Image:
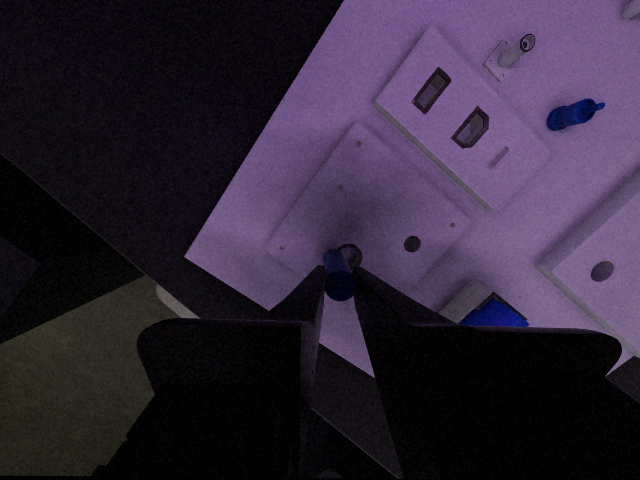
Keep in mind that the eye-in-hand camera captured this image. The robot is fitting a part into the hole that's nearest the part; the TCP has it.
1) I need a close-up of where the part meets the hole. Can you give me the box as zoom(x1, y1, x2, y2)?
zoom(280, 230, 380, 330)
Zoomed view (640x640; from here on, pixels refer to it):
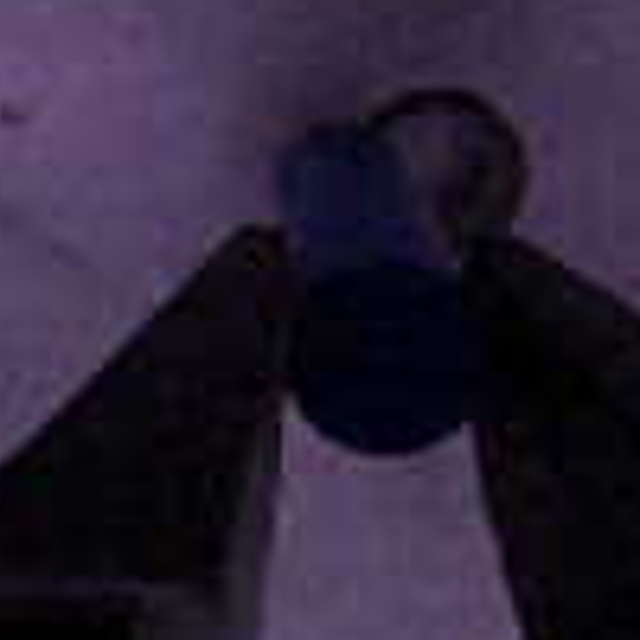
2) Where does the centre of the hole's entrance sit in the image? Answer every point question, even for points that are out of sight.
[435, 178]
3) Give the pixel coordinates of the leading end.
[339, 189]
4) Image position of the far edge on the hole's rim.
[455, 242]
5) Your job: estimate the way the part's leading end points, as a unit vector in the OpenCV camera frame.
[-0.01, -0.16, 0.99]
